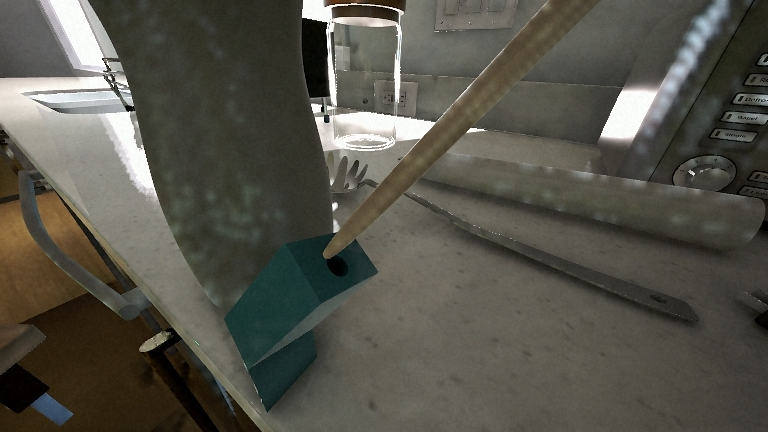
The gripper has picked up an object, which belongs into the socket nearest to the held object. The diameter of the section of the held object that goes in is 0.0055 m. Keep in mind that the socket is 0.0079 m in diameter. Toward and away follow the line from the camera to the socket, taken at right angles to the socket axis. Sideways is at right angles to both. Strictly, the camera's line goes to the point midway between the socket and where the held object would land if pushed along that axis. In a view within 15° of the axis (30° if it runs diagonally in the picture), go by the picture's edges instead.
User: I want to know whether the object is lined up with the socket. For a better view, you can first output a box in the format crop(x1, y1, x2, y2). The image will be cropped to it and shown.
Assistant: crop(240, 170, 390, 320)
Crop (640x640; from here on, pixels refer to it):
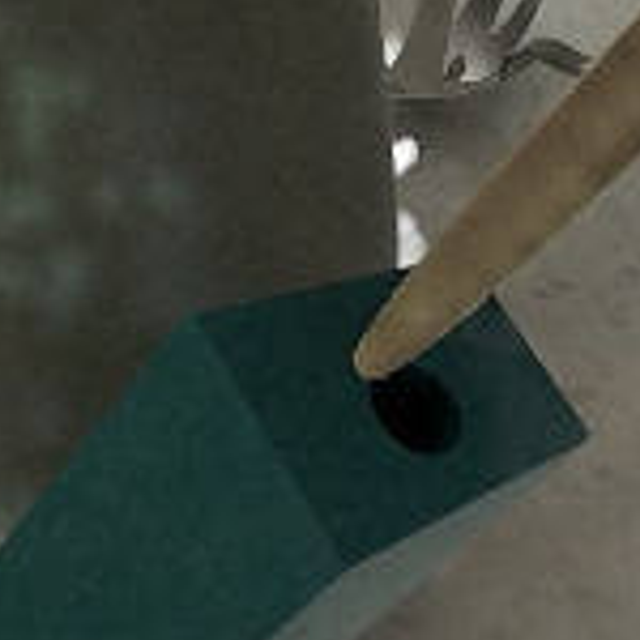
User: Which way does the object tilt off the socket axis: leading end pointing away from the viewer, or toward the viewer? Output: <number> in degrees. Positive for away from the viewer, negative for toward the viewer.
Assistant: -1
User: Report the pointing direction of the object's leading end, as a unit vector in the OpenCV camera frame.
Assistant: [-0.65, 0.63, 0.43]
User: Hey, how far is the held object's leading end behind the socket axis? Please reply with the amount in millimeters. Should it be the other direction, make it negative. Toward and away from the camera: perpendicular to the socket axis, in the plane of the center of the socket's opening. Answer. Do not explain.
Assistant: -9
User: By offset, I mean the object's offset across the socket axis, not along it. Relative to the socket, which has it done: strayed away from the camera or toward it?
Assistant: toward
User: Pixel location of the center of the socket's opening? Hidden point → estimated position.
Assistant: [416, 407]
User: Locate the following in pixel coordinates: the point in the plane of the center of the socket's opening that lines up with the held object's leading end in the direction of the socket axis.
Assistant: [307, 429]
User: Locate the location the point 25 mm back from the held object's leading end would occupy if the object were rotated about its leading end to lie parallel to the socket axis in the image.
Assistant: [616, 107]
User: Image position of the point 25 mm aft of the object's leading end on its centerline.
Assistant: [619, 107]
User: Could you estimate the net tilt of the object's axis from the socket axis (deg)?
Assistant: 1°
